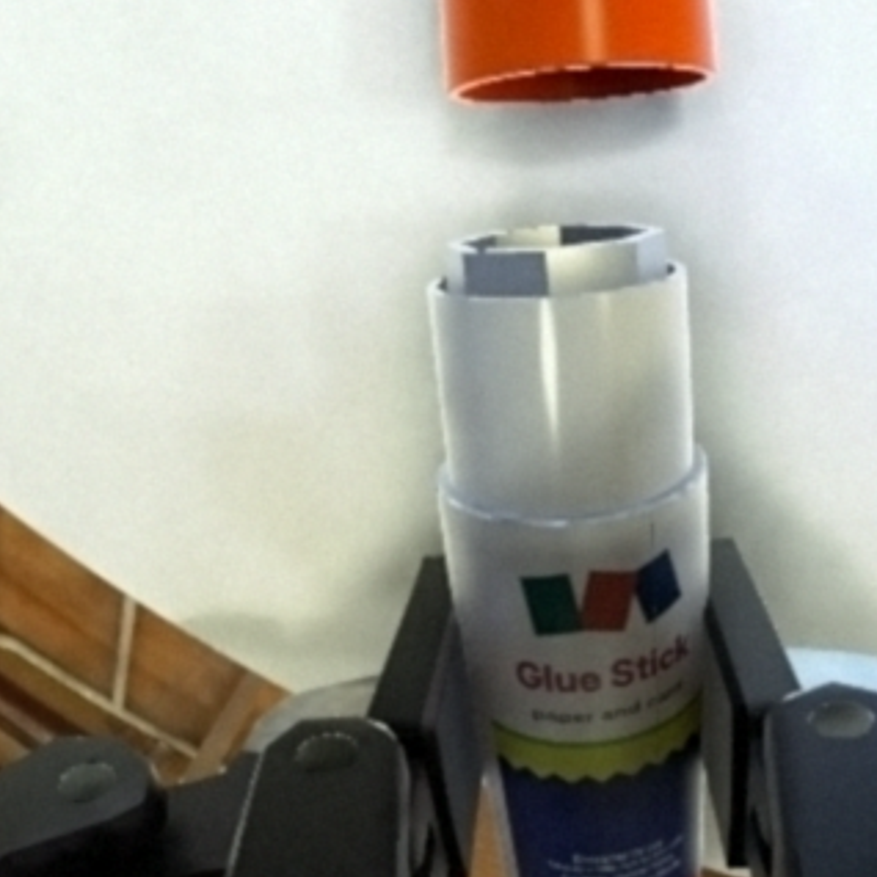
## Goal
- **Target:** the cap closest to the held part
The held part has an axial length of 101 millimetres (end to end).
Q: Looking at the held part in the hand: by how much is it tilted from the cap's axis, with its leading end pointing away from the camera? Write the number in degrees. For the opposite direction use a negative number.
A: -3
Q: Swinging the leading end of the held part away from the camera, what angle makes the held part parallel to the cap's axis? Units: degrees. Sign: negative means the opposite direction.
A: 3
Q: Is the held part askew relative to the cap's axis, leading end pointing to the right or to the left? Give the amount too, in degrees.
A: 0 deg
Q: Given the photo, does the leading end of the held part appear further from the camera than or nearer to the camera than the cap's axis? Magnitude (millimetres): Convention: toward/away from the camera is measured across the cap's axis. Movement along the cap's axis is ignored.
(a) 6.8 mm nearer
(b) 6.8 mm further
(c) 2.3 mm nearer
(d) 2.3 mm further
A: a
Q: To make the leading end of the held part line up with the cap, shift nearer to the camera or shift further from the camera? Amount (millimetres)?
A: Further, 6.8 mm
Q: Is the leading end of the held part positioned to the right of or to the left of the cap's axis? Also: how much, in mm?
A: Left, 4.0 mm
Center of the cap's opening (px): [582, 86]
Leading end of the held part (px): [553, 236]
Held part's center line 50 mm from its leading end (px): [587, 676]
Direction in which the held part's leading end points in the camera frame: [-0.07, -0.97, -0.23]
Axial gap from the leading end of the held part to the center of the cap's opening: 14.9 mm
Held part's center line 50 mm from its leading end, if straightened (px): [589, 689]
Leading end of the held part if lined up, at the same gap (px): [593, 229]
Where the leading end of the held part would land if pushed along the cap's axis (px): [541, 80]
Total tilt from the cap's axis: 3 deg
